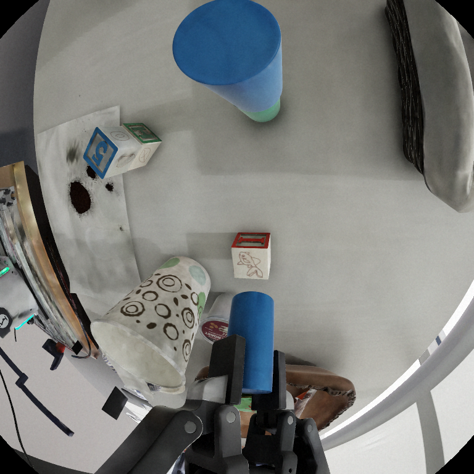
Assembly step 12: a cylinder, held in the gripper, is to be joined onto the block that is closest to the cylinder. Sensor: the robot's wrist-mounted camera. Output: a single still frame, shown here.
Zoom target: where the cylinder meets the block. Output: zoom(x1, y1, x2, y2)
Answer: zoom(160, 150, 380, 370)
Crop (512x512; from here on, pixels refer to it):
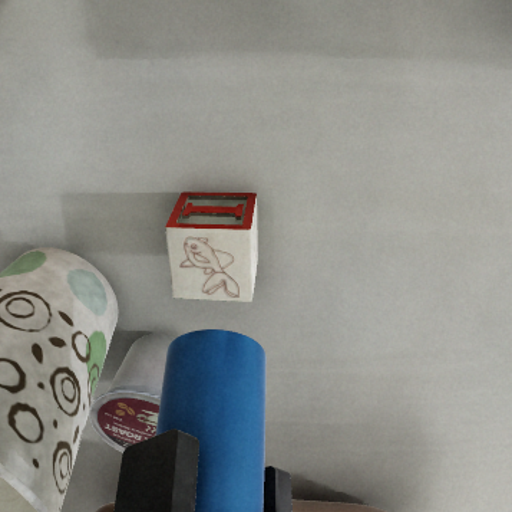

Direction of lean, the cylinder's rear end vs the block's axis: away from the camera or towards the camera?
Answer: away

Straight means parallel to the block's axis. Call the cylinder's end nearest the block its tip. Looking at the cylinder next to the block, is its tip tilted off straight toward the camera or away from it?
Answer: Its tip is tilted off toward the camera.

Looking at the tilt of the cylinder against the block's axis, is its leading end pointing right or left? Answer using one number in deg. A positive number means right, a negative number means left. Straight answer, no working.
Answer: -7

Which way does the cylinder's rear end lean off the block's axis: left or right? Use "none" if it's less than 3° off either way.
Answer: right

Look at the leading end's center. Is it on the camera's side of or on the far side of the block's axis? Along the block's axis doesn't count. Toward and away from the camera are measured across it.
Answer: far side

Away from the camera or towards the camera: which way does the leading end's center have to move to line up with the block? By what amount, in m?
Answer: 0.004 m towards

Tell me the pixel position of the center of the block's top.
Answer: (209, 266)

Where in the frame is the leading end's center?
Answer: (216, 355)

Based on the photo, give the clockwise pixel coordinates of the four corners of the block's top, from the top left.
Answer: (164, 227), (251, 229), (252, 302), (172, 298)

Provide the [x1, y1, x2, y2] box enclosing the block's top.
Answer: [164, 227, 252, 302]

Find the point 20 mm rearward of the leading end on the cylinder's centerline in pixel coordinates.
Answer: (211, 417)

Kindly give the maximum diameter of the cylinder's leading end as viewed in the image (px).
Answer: 99

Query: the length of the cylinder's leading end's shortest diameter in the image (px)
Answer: 49

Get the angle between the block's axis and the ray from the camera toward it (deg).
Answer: 34

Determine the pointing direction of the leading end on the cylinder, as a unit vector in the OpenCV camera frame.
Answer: [0.11, -0.67, 0.73]

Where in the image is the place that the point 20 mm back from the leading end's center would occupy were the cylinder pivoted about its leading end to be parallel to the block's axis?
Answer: (205, 406)

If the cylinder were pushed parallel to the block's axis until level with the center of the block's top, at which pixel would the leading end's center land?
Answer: (231, 280)
